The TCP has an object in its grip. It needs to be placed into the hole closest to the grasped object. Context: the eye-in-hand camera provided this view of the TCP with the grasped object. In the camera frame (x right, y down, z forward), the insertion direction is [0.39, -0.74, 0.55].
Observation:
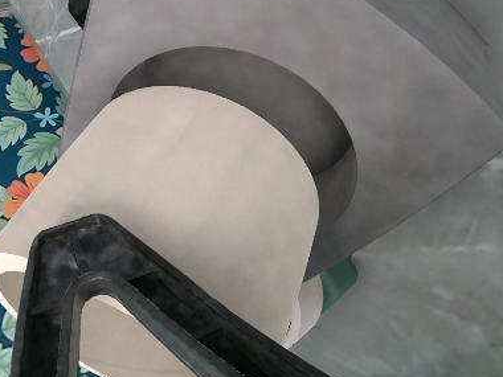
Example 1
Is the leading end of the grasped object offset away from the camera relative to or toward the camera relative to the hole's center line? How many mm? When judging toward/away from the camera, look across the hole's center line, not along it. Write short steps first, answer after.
Leading end at [195, 192], hole at [224, 165]
Gap along the axis ≈ 7.3 mm
Pushed straight in, it lands at [203, 177]
Its miss has a component of 20.1 px away from the camera
Scale that way ≈ 2.05 px/mm
Offset = 20.1 / 2.05 = 9.8 mm
=> 9.8 mm away
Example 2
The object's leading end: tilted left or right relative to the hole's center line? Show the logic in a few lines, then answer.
Leading end at [195, 192]
50 mm back along its center line: [124, 325]
If it were straight, that would be at [131, 329]
The difference has a component of 7.6 px left
At about 3.8 px/mm, that's 7.6 / 3.8 = 2.0 mm
Its rear end leans asin(2.0 / 50) = 2° that way, so its leading end points right
=> right
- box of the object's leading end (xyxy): [89, 86, 319, 268]
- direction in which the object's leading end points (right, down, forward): [0.43, -0.72, 0.55]
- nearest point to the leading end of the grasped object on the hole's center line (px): [217, 181]
